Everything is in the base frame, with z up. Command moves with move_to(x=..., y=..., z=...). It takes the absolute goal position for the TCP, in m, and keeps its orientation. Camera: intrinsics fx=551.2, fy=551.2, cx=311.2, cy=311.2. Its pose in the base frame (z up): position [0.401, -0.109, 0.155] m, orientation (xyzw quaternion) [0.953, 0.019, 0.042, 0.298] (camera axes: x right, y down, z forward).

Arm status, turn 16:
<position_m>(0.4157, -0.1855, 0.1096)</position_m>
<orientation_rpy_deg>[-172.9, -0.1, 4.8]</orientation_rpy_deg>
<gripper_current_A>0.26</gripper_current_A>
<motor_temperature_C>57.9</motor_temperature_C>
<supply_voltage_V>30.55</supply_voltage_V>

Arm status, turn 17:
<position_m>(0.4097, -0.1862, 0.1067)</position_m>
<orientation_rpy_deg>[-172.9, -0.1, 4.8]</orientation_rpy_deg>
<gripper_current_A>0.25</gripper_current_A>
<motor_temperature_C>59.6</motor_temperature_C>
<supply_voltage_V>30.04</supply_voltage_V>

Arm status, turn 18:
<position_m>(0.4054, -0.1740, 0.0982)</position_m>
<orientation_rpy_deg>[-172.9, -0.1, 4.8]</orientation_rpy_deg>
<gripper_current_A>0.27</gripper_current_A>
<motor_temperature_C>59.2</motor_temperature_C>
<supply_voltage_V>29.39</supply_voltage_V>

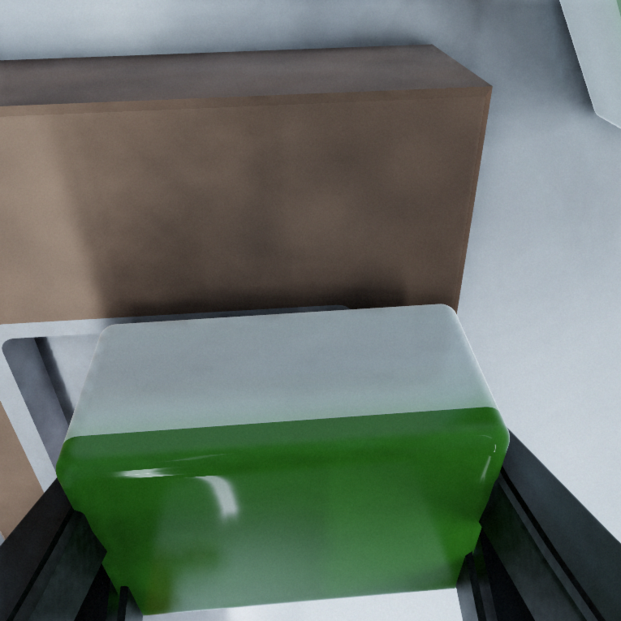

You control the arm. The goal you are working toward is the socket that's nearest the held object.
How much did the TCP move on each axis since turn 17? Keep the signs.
(-0.0043, 0.0122, -0.0085)

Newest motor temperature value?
59.2 C
